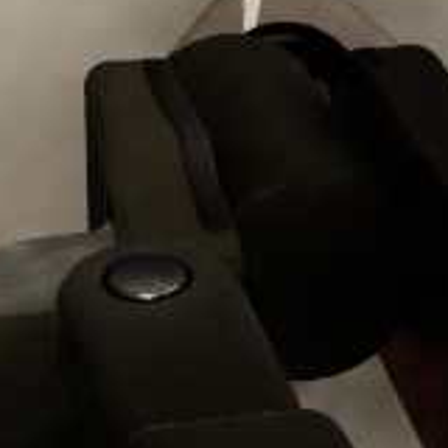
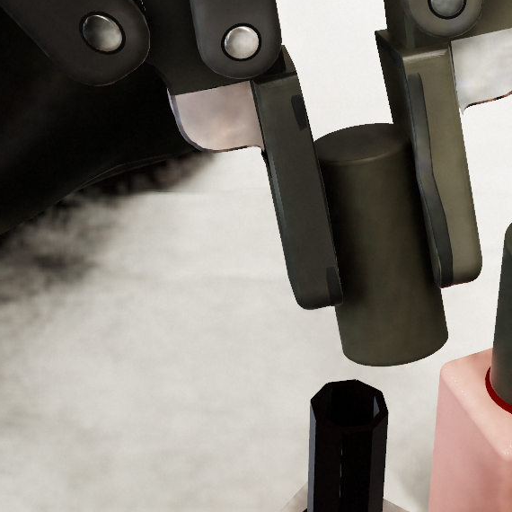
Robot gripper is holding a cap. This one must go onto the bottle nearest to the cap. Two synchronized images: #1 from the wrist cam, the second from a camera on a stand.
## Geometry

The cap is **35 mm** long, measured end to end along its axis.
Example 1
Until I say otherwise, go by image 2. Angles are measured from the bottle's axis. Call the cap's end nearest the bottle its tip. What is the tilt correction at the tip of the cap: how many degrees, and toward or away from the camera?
18° away from the camera

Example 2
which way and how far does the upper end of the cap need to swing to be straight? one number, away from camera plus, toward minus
-18°

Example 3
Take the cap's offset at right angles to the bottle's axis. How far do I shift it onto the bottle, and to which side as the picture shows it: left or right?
6.8 mm to the left

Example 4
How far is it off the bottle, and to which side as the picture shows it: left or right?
6.8 mm to the right

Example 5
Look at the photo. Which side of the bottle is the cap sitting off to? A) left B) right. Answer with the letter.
B

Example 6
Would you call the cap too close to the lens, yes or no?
No

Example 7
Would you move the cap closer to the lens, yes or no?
Yes

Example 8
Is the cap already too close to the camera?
No

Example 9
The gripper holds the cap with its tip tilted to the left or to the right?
The tip is tilted to the right.

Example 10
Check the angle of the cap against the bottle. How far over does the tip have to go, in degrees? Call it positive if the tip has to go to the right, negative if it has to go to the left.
-12°
